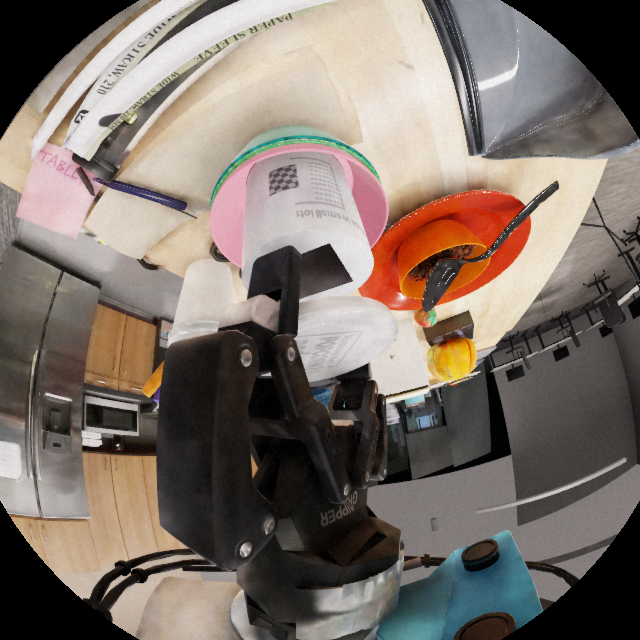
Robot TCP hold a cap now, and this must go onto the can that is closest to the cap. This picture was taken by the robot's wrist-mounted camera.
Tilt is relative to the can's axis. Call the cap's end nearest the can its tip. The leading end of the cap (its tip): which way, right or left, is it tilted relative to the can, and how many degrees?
Left, 4°
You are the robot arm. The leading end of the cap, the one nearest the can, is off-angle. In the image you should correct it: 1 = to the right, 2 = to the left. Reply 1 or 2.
1
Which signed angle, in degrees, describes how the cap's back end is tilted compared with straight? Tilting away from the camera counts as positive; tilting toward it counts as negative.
-6°
